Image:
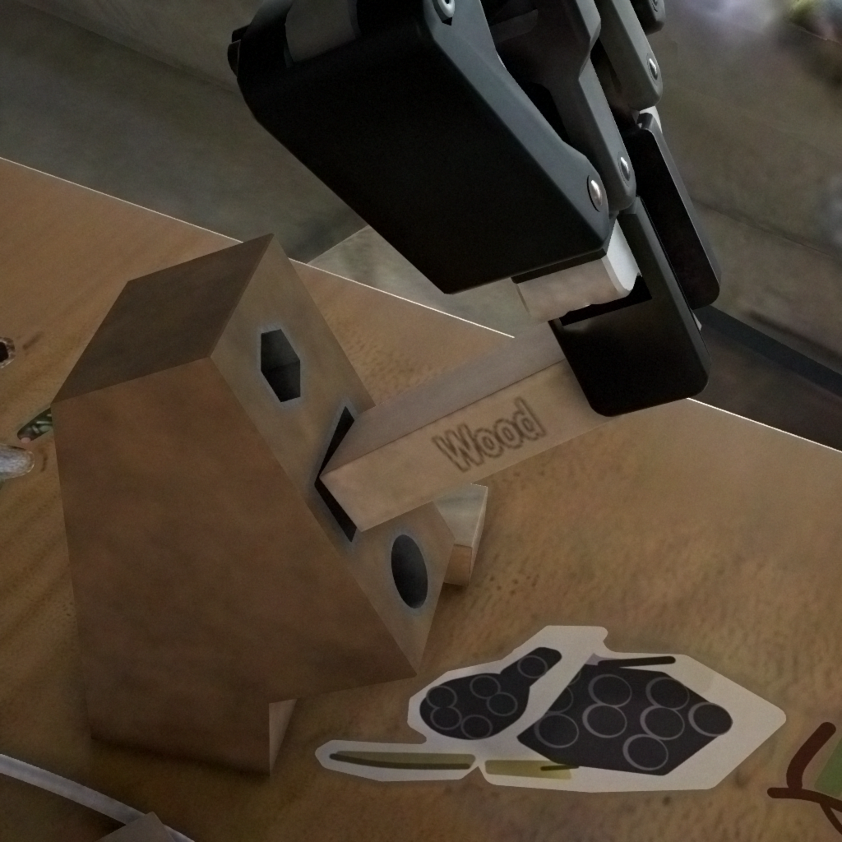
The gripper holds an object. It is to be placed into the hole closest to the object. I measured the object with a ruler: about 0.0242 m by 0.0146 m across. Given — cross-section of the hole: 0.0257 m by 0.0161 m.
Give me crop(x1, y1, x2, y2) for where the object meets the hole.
crop(210, 250, 710, 750)
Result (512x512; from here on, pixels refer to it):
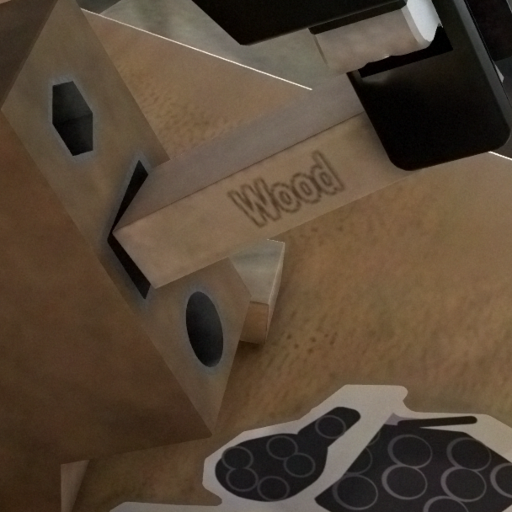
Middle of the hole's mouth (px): [141, 228]
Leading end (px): [153, 227]
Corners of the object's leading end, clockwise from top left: [151, 168], [192, 222], [154, 290], [110, 233]
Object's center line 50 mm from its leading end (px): [357, 131]
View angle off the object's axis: 56 deg
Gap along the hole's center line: 2.7 mm
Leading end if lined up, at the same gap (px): [153, 225]
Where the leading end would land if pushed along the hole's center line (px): [141, 230]
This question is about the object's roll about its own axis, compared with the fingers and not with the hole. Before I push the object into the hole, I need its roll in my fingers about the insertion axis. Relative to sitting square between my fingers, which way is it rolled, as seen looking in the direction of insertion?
Clockwise
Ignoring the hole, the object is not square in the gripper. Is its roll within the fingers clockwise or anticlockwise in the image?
Clockwise
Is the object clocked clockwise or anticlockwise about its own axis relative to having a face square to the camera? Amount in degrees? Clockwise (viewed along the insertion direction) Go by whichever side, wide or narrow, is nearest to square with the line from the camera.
Anticlockwise, 21 deg
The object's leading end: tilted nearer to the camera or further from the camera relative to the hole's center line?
Further
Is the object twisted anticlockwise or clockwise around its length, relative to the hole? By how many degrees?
Clockwise, 8 deg
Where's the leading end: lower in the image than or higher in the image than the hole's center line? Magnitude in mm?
Lower, 0.4 mm
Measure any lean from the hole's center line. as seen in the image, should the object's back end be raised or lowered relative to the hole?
it should be lowered.
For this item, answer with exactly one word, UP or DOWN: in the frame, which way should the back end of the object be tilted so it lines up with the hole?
DOWN
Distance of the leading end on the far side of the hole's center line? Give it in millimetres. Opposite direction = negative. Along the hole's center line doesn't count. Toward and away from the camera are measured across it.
-0.5
